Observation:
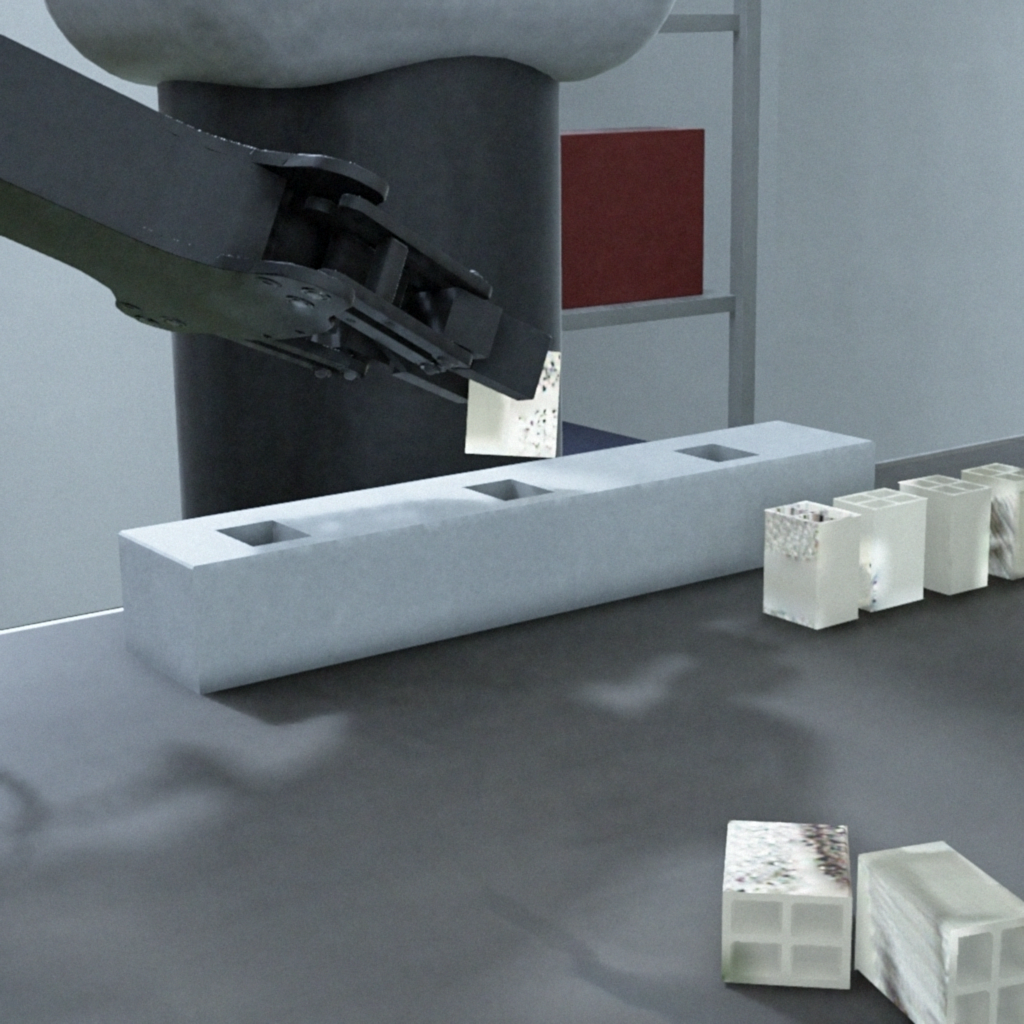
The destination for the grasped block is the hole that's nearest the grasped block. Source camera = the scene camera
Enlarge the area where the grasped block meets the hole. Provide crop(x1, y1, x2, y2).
crop(410, 330, 610, 530)
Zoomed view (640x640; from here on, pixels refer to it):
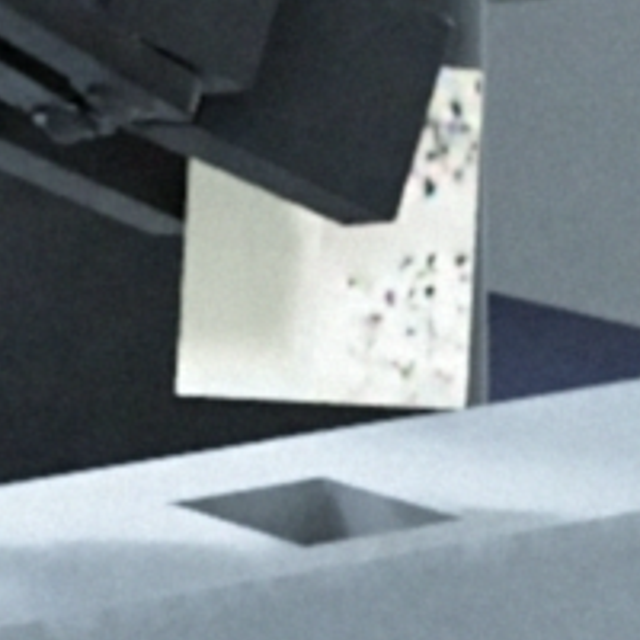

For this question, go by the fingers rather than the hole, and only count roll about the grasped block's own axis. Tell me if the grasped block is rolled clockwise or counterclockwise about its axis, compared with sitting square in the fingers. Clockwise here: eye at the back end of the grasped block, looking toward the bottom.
Counterclockwise

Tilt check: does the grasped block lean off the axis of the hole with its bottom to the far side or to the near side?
Near side

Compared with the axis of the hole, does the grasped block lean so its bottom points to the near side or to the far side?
Near side

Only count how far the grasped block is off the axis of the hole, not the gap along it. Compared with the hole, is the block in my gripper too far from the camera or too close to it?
It's too close to the camera.

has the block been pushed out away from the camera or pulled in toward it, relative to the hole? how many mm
pulled in toward the camera, 1.6 mm
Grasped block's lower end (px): [320, 400]
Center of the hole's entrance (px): [314, 510]
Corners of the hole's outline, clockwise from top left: [163, 502], [322, 475], [466, 518], [305, 547]
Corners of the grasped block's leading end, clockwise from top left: [173, 392], [316, 399], [468, 408], [323, 400]
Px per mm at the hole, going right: 13.8
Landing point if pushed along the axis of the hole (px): [321, 515]
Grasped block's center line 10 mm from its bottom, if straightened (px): [318, 263]
